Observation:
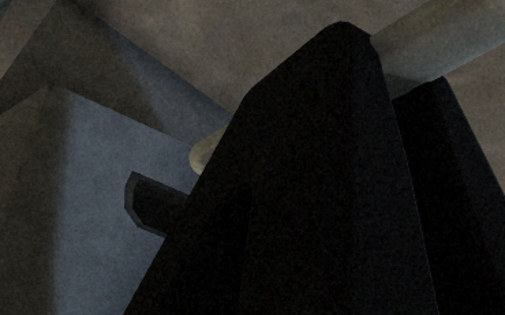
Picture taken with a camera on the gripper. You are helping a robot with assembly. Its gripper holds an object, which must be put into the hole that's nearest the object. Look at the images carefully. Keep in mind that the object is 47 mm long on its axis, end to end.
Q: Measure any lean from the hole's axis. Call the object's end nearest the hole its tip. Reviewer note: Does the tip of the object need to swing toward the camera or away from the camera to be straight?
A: The tip needs to swing 4° away from the camera.
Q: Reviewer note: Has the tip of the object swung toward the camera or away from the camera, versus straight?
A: The tip has swung 4° toward the camera.
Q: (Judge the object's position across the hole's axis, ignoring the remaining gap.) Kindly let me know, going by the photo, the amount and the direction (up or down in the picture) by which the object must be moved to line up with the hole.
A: Down, 2.7 mm
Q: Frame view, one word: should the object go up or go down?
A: down
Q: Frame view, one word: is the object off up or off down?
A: up
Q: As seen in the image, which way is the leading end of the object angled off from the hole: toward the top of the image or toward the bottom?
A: bottom
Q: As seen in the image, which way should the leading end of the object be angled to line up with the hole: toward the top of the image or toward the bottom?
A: top
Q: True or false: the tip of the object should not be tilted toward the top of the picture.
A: False
